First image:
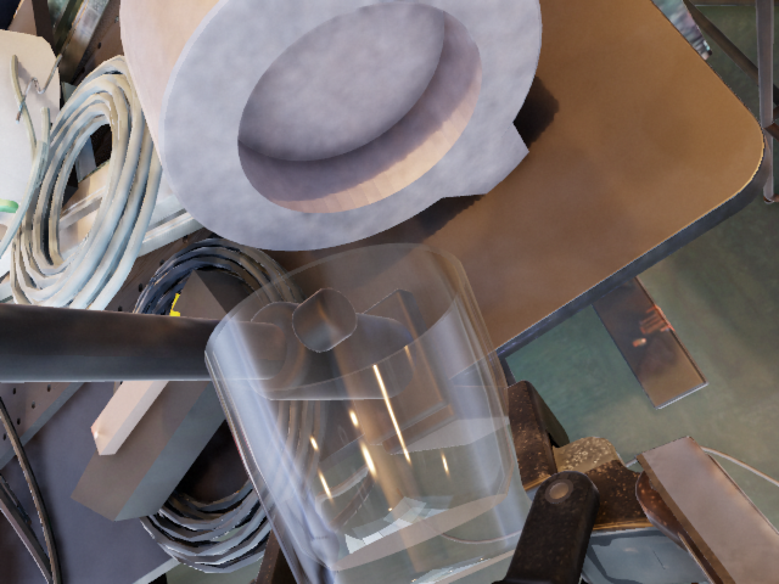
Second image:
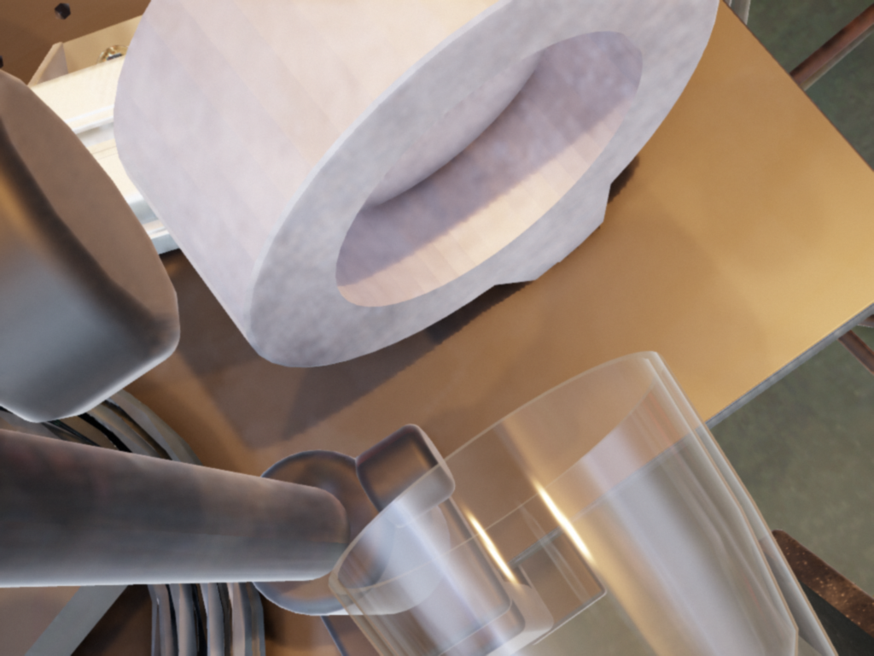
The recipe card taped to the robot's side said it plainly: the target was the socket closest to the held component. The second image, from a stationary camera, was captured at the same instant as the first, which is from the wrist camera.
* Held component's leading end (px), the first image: (341, 327)
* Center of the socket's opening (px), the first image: (365, 124)
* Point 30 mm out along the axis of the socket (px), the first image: (407, 196)
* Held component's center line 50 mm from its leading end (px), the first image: (406, 496)
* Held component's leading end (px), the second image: (500, 477)
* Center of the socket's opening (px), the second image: (493, 178)
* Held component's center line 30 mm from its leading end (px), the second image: (592, 609)
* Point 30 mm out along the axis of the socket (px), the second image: (584, 286)
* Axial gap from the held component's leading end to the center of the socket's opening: 49.9 mm
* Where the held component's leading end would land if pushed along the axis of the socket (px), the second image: (351, 285)
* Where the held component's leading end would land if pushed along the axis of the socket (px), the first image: (284, 200)
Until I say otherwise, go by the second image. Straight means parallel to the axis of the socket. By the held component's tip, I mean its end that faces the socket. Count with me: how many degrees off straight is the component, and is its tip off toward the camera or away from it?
1.6 degrees, away from the camera.
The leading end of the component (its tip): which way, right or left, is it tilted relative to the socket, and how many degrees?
Right, 2.8°
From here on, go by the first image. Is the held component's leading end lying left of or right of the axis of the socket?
Left
